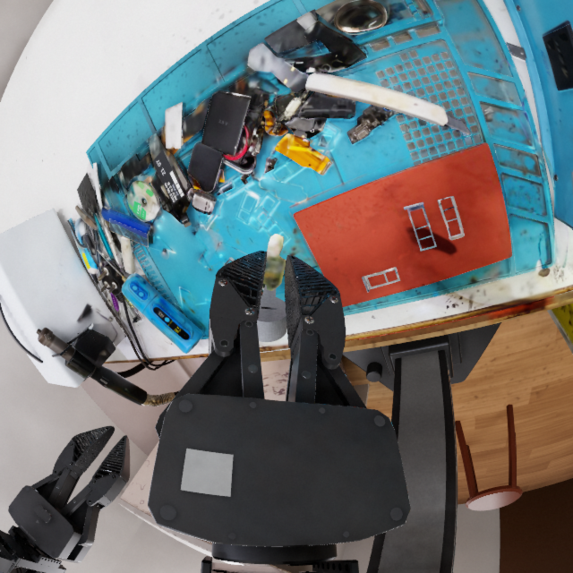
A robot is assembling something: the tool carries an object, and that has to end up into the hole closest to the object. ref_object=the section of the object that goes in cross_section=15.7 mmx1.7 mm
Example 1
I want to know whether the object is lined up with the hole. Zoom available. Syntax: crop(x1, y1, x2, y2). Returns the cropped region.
crop(200, 220, 330, 350)
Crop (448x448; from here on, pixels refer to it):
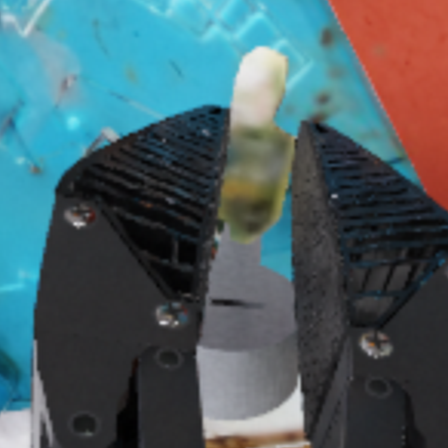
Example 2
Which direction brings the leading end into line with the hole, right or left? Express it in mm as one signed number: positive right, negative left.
-2.4
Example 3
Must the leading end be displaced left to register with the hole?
yes
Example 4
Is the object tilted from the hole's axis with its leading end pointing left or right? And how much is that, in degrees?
0 degrees
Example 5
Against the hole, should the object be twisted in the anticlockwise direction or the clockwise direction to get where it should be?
clockwise
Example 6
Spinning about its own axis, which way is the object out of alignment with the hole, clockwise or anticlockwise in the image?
It's out anticlockwise.
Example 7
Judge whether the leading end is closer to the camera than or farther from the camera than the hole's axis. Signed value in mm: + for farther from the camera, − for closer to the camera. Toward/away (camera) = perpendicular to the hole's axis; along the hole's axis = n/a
-3.4
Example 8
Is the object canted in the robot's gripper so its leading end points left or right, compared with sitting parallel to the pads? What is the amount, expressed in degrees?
7 degrees right
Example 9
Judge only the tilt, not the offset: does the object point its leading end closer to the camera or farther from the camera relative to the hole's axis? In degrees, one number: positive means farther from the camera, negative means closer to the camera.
-3
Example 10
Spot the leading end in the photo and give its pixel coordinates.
(243, 243)
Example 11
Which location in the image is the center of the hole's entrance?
(229, 302)
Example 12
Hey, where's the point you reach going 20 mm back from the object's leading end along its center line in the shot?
(249, 160)
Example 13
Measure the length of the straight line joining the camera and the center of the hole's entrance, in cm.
23.3 cm
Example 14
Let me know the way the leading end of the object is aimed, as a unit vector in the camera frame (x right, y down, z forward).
[-0.09, 0.86, 0.50]
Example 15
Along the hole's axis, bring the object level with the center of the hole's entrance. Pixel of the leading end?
(239, 312)
